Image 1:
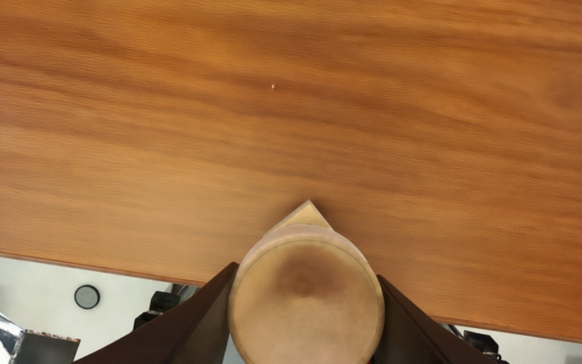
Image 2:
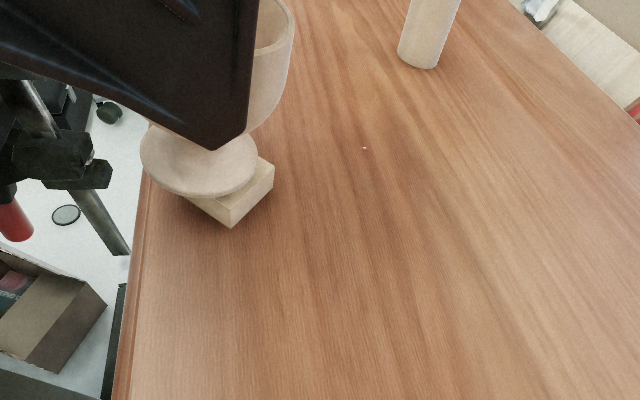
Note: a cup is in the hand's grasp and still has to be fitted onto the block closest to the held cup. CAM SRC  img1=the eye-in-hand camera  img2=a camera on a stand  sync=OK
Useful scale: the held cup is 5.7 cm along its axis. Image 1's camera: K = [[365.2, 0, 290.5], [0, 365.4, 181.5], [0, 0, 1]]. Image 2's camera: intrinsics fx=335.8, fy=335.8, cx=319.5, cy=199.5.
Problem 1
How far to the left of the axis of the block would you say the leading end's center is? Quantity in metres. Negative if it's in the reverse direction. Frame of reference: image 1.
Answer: +0.0017
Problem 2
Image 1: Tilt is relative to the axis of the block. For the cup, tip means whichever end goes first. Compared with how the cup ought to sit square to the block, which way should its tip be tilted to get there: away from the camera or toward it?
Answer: Toward it
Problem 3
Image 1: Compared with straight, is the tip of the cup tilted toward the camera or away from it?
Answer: The tip is tilted 5° away from the camera.
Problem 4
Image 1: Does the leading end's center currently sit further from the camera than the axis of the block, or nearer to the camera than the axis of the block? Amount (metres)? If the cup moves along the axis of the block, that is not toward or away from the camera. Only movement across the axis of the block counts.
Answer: 0.0083 m further
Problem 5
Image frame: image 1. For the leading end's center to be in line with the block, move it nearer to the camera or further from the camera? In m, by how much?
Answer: 0.0083 m nearer
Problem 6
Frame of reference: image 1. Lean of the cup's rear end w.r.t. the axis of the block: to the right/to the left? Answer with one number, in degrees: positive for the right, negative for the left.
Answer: +1
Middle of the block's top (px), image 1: [304, 246]
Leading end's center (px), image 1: [301, 268]
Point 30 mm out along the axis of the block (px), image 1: [305, 266]
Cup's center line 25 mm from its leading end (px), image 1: [302, 284]
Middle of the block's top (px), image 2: [225, 167]
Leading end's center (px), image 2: [201, 156]
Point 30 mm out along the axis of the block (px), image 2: [222, 108]
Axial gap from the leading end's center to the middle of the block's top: 0.0067 m
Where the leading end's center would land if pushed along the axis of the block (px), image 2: [203, 167]
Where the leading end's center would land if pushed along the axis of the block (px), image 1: [301, 264]
